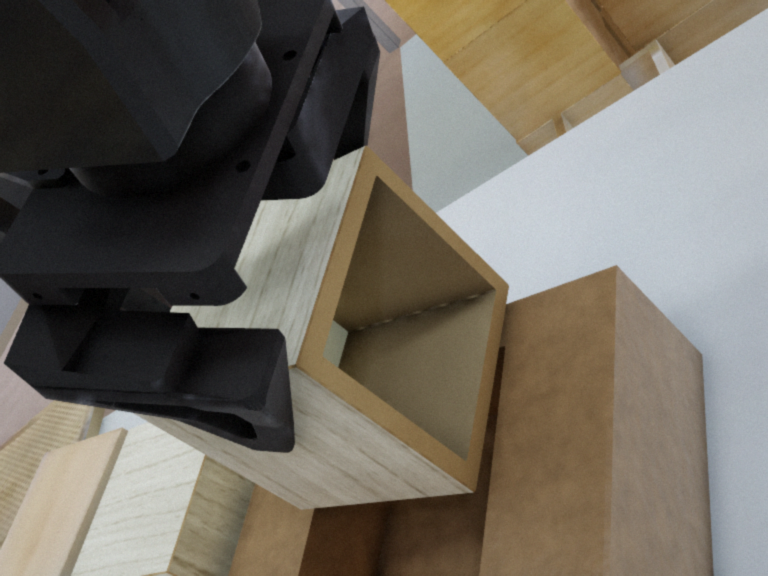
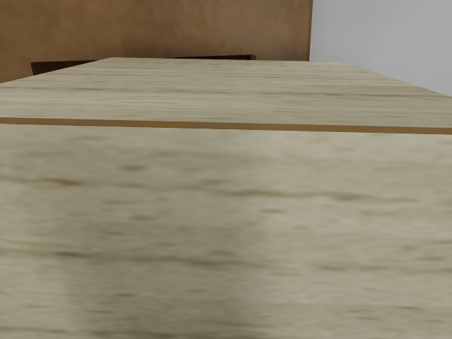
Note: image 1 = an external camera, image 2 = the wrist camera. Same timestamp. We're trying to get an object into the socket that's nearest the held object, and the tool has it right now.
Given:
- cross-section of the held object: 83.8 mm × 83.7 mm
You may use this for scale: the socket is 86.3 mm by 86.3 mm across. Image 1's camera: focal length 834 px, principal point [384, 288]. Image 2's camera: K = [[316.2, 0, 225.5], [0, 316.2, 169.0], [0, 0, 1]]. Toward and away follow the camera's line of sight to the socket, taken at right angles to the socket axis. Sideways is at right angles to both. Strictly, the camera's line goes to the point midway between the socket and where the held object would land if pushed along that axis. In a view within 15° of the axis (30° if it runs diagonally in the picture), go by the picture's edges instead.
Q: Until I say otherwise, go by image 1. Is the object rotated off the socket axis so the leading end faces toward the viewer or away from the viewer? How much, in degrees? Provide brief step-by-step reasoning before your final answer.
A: Leading end at [404, 398]
50 mm back along its center line: [315, 331]
If it were straight, that would be at [311, 332]
The difference has a component of 2.8 px toward the viewer
At about 1.39 px/mm, that's 2.8 / 1.39 = 2.0 mm
Its rear end leans asin(2.0 / 50) = 2° that way, so its leading end points away from the viewer
So: away, 2°
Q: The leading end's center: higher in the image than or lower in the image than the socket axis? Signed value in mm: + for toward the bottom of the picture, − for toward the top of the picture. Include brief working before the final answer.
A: Leading end at [404, 398], socket at [398, 474]
Gap along the axis ≈ 3.7 mm
Pushed straight in, it lands at [410, 403]
Its miss has a component of 66.3 px toward the top of the picture
Scale that way ≈ 2.7 px/mm
Offset = 66.3 / 2.7 = 24.6 mm
So: -24.6
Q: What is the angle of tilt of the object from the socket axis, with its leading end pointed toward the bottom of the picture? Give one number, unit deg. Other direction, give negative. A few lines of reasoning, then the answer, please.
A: Leading end at [404, 398]
50 mm back along its center line: [315, 331]
If it were straight, that would be at [311, 332]
The difference has a component of 2.7 px toward the top of the picture
At about 2.86 px/mm, that's 2.7 / 2.86 = 0.9 mm
Its rear end leans asin(0.9 / 50) = 1° that way, so its leading end points toward the bottom of the picture
So: 1
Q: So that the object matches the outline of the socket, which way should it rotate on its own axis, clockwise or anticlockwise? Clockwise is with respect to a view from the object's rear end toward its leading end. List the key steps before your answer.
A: Across its leading end, its midline runs from [381, 502] to [425, 308]
Matched to the socket, that would run from [385, 501] to [421, 310]
So it's rolled about 3° clockwise
So: anticlockwise
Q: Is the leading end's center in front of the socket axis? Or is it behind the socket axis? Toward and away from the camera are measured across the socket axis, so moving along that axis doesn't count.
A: behind
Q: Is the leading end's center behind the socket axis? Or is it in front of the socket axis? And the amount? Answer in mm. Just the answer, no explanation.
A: behind, 16.9 mm
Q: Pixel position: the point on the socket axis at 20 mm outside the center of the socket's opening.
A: [360, 450]
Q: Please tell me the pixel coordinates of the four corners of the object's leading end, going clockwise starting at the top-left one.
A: [352, 329], [510, 284], [476, 493], [301, 510]
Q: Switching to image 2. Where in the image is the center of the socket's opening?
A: [154, 165]
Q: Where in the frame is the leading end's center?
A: [224, 166]
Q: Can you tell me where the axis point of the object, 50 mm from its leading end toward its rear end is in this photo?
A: [218, 239]
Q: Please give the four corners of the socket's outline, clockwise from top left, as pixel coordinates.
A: [30, 62], [256, 54], [255, 248], [76, 250]
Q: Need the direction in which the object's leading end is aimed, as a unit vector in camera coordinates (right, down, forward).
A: [0.03, -0.41, 0.91]
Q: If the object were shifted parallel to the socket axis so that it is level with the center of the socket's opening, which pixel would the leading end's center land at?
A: [224, 162]
